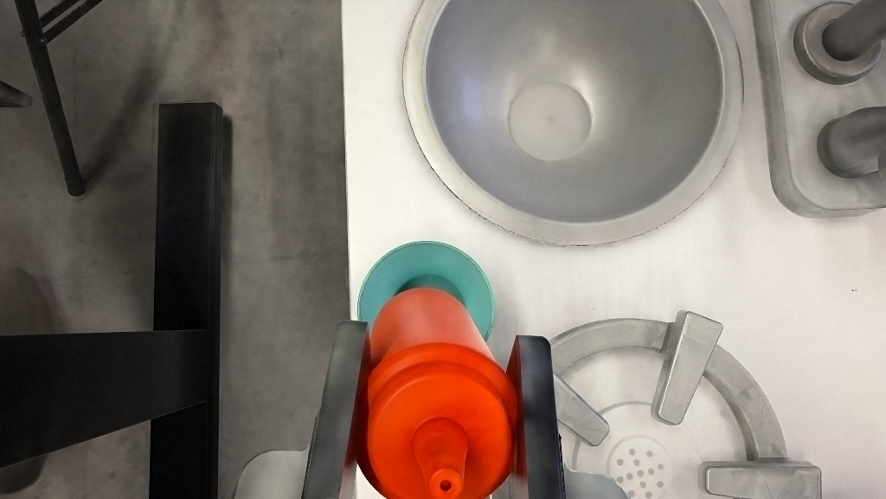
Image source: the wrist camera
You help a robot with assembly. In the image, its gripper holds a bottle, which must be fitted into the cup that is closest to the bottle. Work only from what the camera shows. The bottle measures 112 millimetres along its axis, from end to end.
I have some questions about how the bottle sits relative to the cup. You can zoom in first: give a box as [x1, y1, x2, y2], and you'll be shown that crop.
[220, 109, 610, 499]
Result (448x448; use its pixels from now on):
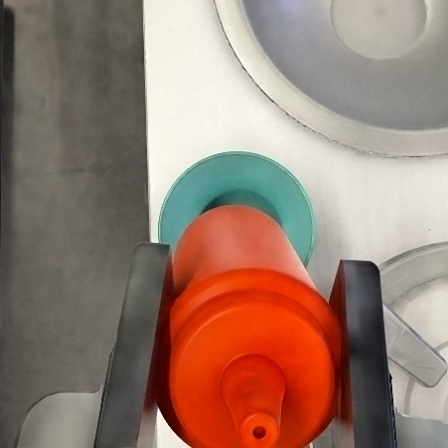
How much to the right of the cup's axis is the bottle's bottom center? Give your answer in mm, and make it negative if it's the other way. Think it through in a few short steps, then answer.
Bottom at (233, 263), cup at (236, 229)
Gap along the axis ≈ 8.3 mm
Pushed straight in, it lands at (234, 262)
Its miss has a component of 2.4 px to the left
Scale that way ≈ 3.26 px/mm
Offset = 2.4 / 3.26 = 0.7 mm
=> -0.7
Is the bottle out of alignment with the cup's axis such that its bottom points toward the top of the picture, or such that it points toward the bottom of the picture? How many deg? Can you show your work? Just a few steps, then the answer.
Bottom at (233, 263)
50 mm back along its center line: (241, 311)
If it were straight, that would be at (229, 267)
The difference has a component of 44.3 px toward the bottom of the picture
At about 4.53 px/mm, that's 44.3 / 4.53 = 9.8 mm
Its rear end leans asin(9.8 / 50) = 11° that way, so its bottom points toward the top of the picture
=> 11° up
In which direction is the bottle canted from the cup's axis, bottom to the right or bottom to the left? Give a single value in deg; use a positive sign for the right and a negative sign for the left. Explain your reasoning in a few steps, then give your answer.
Bottom at (233, 263)
50 mm back along its center line: (241, 311)
If it were straight, that would be at (229, 267)
The difference has a component of 12.0 px to the right
At about 4.46 px/mm, that's 12.0 / 4.46 = 2.7 mm
Its rear end leans asin(2.7 / 50) = 3° that way, so its bottom points to the left
=> -3
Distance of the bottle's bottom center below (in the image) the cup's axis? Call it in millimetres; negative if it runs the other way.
10.1
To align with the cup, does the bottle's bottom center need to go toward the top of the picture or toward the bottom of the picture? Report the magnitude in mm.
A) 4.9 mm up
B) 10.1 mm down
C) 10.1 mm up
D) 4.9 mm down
C
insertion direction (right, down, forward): [-0.01, 0.13, 0.99]
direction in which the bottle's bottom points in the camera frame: [-0.07, -0.07, 1.00]
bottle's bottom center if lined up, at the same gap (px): (236, 228)
